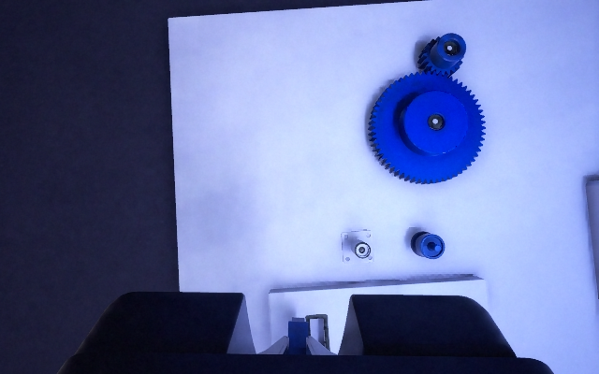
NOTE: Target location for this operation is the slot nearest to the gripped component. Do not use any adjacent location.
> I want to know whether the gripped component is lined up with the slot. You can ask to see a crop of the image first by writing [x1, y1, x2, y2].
[250, 274, 350, 374]
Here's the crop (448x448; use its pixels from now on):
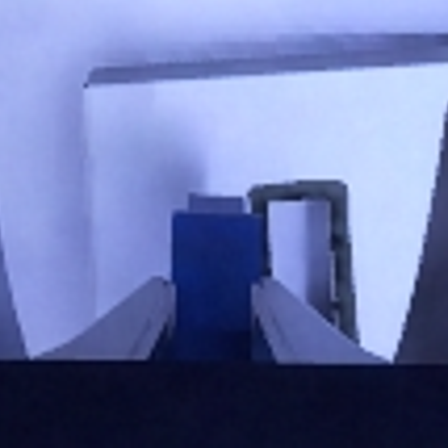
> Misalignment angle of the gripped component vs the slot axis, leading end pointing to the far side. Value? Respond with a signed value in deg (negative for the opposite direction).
0
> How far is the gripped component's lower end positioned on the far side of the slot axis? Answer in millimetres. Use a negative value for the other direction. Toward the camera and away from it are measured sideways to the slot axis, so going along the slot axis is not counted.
-5
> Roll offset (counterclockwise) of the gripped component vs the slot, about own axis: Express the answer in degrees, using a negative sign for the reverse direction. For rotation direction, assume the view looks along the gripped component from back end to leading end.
-6
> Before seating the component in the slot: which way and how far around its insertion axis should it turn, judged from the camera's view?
counterclockwise 6°
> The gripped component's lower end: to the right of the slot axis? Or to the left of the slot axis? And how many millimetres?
10 mm left
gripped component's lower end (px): [213, 278]
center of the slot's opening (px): [303, 283]
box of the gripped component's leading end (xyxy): [181, 193, 245, 364]
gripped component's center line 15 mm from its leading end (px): [213, 334]
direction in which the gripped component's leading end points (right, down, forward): [0.00, 0.06, 1.00]
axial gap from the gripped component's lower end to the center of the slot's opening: 12 mm
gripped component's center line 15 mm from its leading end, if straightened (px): [211, 334]
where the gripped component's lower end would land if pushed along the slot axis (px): [214, 240]
